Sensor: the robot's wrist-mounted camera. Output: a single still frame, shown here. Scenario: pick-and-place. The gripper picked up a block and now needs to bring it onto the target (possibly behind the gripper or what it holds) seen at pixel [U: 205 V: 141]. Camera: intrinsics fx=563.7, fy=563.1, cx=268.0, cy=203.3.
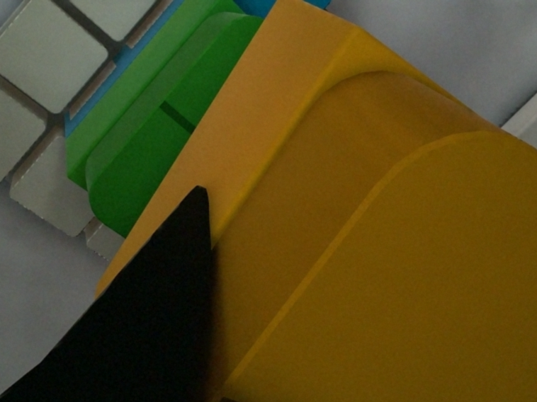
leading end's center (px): x=252, y=191
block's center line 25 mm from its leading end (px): x=277, y=263
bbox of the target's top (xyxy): [90, 18, 314, 255]
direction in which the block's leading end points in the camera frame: [-0.17, -0.42, 0.89]
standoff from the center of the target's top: 33.7 mm
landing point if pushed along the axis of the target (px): x=208, y=144
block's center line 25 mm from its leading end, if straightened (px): x=306, y=248

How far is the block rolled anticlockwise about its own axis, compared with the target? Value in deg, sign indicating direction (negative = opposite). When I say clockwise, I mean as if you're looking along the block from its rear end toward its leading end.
11

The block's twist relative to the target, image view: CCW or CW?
CCW

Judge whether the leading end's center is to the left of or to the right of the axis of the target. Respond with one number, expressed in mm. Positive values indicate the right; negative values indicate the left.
0.6

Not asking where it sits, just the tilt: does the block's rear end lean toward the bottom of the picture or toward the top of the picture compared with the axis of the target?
down

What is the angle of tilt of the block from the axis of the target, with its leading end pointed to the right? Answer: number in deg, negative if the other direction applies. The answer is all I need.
10

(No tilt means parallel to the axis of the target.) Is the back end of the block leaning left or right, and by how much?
Left, 10°

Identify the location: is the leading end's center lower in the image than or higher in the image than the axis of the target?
lower

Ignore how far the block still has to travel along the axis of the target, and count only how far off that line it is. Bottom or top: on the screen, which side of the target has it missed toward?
bottom
